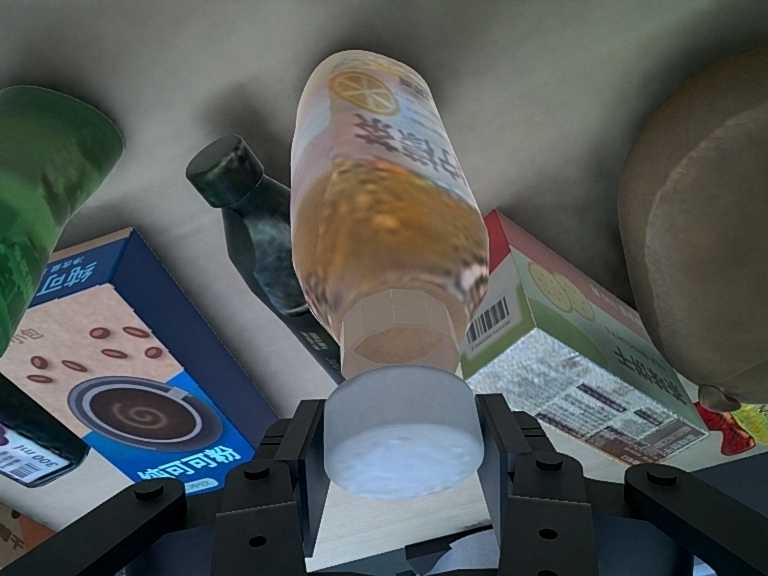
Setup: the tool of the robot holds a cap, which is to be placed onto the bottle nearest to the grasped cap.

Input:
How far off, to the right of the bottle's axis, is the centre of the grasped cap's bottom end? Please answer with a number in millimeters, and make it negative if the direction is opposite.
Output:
-1.8
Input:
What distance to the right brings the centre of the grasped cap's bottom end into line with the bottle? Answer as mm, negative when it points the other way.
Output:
1.8
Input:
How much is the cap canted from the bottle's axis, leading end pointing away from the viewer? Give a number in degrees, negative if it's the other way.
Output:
-6
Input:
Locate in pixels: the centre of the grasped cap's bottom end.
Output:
[398, 406]
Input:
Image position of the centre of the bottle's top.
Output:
[401, 365]
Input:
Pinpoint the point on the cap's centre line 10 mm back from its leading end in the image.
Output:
[402, 441]
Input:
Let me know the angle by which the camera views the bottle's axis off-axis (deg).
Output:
49
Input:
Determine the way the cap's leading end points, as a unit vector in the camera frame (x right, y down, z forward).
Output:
[-0.07, -0.73, 0.68]
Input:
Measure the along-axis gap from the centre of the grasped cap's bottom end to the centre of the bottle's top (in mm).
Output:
13.8
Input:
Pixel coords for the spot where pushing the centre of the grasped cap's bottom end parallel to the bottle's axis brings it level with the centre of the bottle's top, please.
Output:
[394, 366]
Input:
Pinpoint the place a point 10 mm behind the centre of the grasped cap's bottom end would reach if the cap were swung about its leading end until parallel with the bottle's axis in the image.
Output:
[402, 439]
